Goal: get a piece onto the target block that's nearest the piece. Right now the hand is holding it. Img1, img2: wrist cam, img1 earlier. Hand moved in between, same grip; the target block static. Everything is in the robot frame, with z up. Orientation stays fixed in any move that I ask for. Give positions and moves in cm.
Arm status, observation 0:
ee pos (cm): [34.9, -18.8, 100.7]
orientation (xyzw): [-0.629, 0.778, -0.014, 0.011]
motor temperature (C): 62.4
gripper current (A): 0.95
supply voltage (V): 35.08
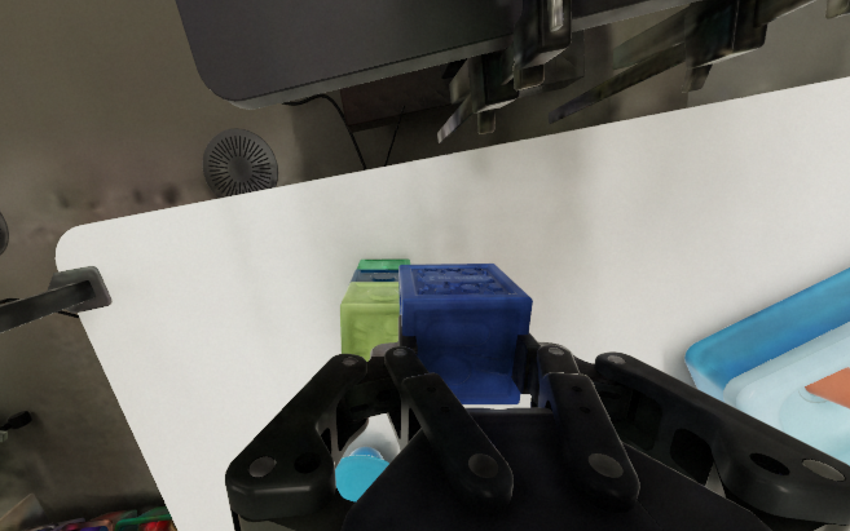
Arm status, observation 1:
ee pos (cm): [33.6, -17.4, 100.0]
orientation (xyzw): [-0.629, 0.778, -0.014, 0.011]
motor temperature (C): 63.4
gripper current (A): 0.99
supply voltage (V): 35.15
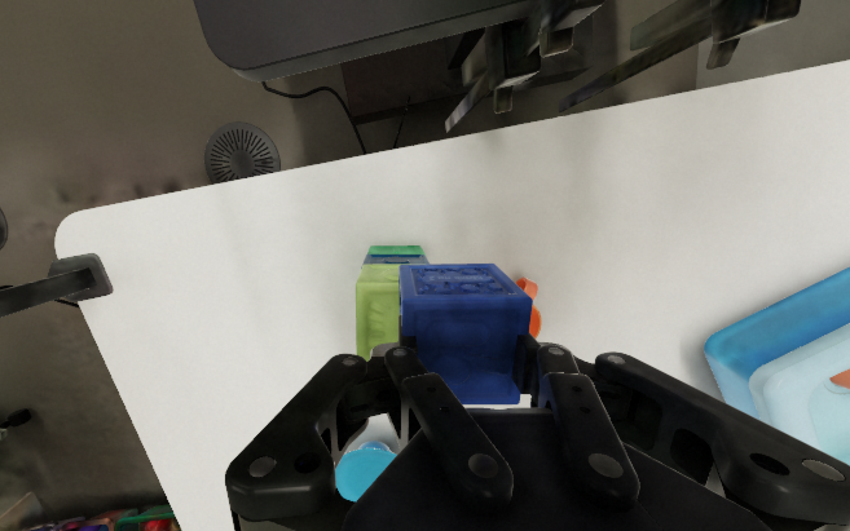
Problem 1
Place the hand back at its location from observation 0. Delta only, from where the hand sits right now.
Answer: [1.3, -1.4, 0.7]
